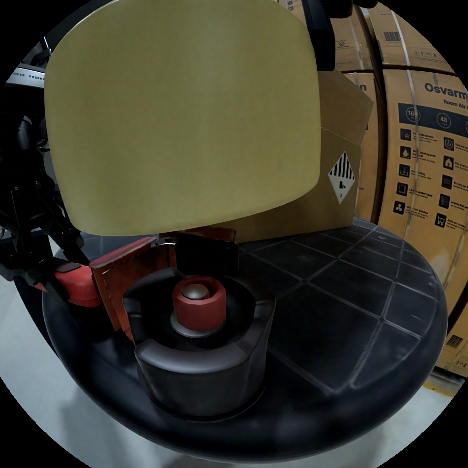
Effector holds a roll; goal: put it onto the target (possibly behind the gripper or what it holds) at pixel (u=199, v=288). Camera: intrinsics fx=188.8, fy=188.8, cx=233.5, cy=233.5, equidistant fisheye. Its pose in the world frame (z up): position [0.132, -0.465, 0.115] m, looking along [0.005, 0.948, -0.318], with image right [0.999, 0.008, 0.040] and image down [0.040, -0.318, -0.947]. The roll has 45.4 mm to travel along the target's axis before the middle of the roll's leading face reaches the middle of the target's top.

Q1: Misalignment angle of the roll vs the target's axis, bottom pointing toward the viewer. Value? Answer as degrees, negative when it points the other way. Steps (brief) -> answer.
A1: If it were straight, the roll would be seen about 88° from end-on
It's seen about 79° from end-on
Its top leans 88 - 79 = 9° toward the viewer, so its bottom points away from the viewer
Answer: -9
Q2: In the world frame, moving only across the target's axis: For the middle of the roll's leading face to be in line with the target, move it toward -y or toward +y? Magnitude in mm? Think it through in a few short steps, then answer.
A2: Move to the right ≈ 2.0 mm, along [0.98, 0.22, 0.00]
Move away from the viewer ≈ -11.7 mm, along [-0.22, 0.98, 0.00]
y: 2.0 × 0.22 + -11.7 × 0.98 = -11.0 mm
Answer: 11.0 mm -y
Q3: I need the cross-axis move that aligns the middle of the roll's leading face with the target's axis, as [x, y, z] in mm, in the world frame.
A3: [4.4, -11.0, 0.0]
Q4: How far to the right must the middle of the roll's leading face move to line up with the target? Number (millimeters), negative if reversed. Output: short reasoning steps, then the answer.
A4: Bottom at (191, 177), target at (199, 288)
Gap along the axis ≈ 45.4 mm
Pushed straight on, it lands at (194, 274)
Its miss has a component of 4.3 px to the left
Scale that way ≈ 2.18 px/mm
Offset = 4.3 / 2.18 = 2.0 mm
Answer: 2.0
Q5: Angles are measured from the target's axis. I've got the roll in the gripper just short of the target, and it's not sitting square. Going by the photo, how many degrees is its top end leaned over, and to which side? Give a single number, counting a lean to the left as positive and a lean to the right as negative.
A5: 9°
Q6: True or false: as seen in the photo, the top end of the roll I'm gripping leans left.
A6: True
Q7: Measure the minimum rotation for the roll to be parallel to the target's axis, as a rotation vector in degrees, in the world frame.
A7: [-11, 7, 0]
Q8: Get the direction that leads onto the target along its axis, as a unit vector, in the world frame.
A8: [0.00, 0.00, -1.00]
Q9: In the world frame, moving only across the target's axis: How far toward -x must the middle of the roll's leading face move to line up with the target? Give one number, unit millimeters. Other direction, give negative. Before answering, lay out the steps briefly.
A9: Move to the right ≈ 2.0 mm, along [0.98, 0.22, 0.00]
Move away from the viewer ≈ -11.7 mm, along [-0.22, 0.98, 0.00]
x: 2.0 × 0.98 + -11.7 × -0.22 = 4.5 mm
Answer: -4.5
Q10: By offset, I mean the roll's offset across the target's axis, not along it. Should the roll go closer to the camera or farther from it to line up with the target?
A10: Closer
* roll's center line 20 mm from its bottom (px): (184, 129)
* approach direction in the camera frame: [-0.04, 0.95, 0.32]
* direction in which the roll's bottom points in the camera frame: [0.08, 0.86, 0.50]
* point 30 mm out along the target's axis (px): (196, 220)
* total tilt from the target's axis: 13 deg
